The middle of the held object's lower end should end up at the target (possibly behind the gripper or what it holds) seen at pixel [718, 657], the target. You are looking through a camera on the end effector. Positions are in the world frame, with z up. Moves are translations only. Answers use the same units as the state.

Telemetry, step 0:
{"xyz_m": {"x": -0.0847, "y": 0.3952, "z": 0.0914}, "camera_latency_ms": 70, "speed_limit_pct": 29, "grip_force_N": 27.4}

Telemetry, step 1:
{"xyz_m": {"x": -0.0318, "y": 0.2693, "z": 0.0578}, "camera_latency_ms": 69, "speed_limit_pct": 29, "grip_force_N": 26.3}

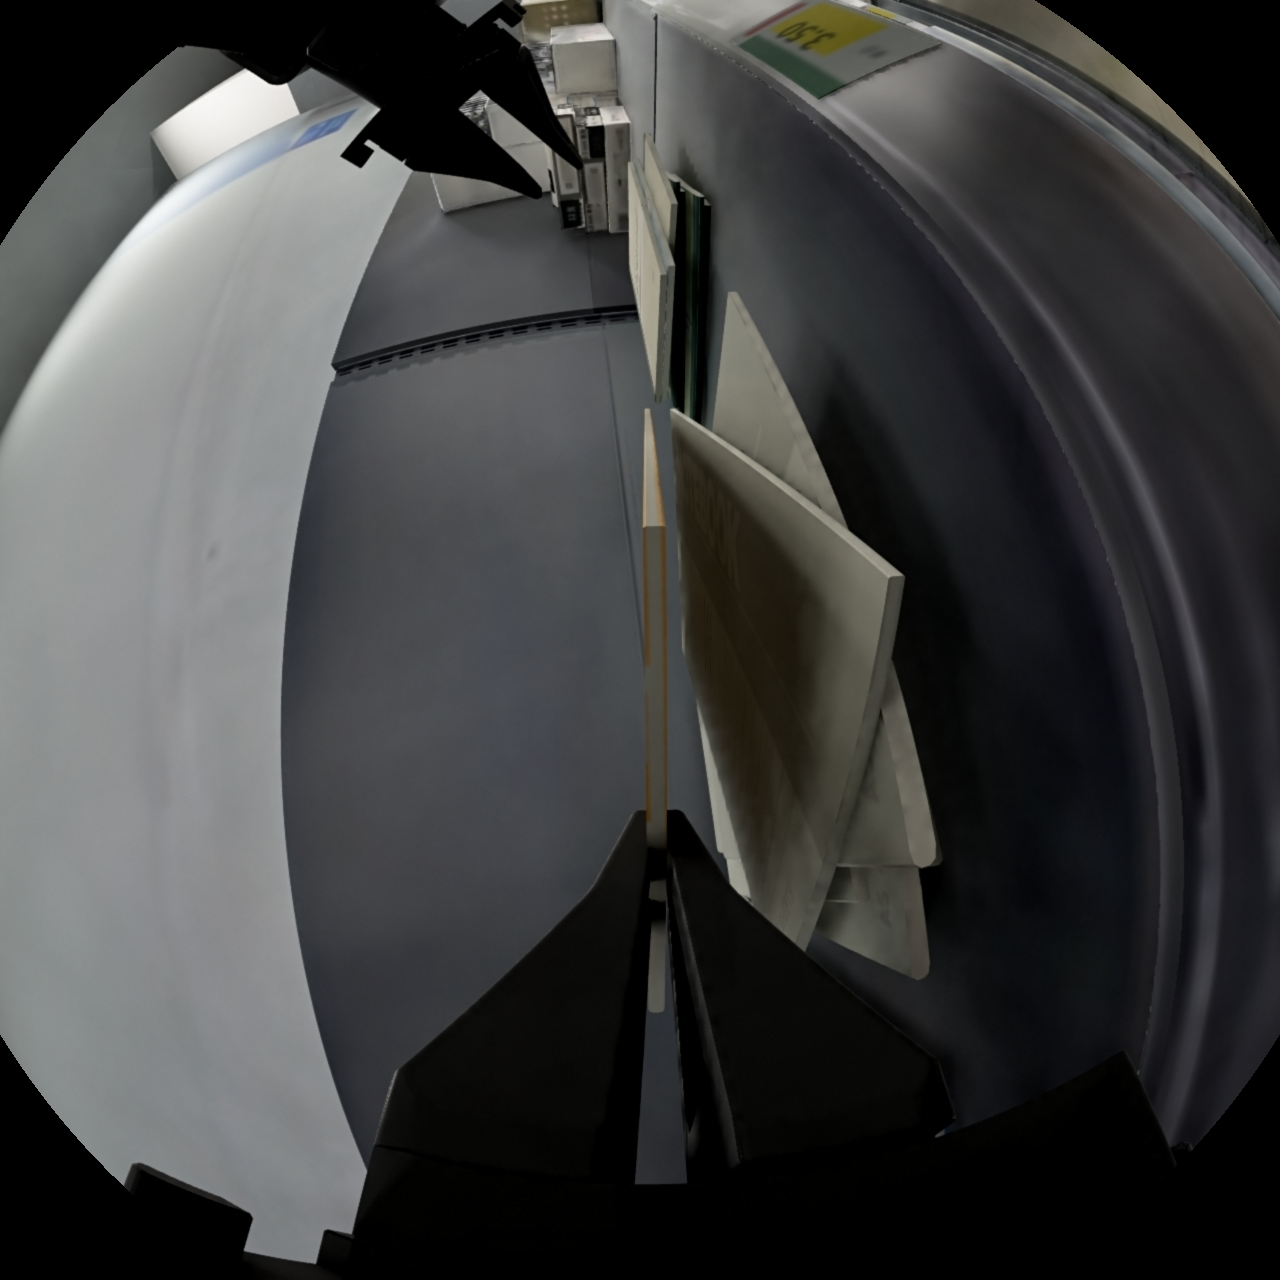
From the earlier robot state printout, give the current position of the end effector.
{"x": -0.0318, "y": 0.2693, "z": 0.0578}

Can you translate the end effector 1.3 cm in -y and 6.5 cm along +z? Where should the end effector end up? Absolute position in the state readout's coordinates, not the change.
{"x": -0.0318, "y": 0.2563, "z": 0.1228}
